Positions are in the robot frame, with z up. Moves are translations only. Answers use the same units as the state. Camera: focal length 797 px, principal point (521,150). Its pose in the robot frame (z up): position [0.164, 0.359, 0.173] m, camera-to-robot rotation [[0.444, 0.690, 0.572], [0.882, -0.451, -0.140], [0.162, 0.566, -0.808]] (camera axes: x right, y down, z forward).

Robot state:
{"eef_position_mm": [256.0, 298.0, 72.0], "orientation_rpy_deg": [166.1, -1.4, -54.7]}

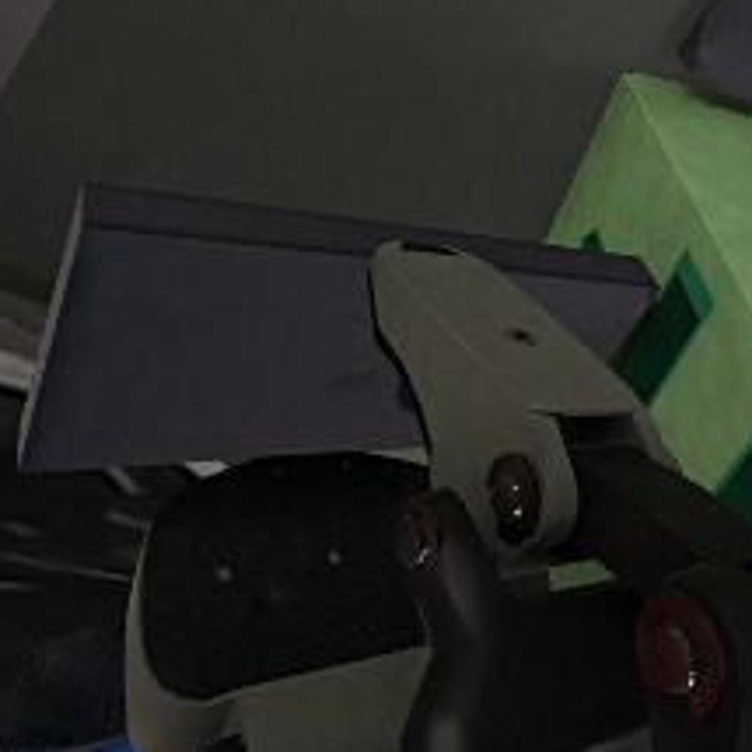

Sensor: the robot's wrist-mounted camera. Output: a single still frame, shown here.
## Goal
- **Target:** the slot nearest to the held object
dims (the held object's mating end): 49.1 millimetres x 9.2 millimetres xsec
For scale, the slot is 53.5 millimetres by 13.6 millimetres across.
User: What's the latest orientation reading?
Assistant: [166.1, -1.4, -54.7]
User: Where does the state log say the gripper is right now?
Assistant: [256.0, 298.0, 72.0]
